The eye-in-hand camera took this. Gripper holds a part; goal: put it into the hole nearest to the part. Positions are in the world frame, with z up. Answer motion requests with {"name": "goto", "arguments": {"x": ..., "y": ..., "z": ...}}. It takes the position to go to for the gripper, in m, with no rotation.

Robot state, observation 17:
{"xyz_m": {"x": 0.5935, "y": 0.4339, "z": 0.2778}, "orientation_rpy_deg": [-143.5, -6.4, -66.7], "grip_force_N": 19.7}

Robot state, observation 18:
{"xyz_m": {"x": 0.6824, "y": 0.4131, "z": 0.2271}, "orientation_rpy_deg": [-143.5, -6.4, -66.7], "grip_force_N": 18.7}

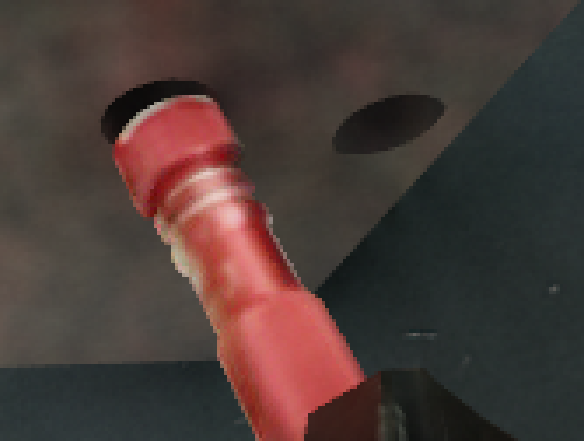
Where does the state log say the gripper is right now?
{"x": 0.6824, "y": 0.4131, "z": 0.2271}
